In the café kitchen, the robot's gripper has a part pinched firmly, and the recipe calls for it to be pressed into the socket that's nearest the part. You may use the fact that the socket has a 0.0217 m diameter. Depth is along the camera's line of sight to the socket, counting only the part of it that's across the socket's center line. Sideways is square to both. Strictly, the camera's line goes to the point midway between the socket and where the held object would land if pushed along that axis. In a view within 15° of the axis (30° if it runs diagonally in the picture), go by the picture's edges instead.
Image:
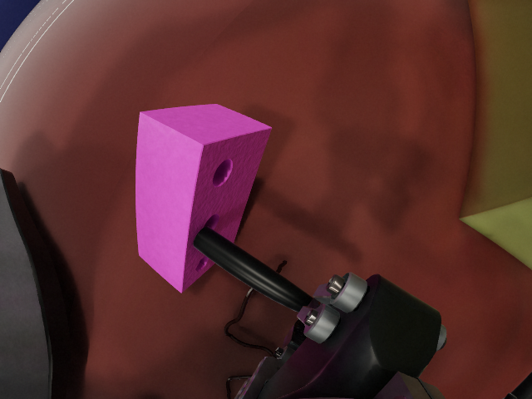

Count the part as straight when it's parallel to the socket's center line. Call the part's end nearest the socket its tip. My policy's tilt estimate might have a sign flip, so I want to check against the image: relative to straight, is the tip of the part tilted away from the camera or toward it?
The tip is tilted toward the camera.
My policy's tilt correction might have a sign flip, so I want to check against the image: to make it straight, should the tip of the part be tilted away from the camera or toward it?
The tip should be tilted away from the camera.
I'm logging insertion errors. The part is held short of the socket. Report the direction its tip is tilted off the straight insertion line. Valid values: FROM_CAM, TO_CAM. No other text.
TO_CAM
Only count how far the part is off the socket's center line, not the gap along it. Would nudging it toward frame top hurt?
No
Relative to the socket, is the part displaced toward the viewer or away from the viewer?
Toward the viewer
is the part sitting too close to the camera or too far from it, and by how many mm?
too close to the camera, 5.8 mm
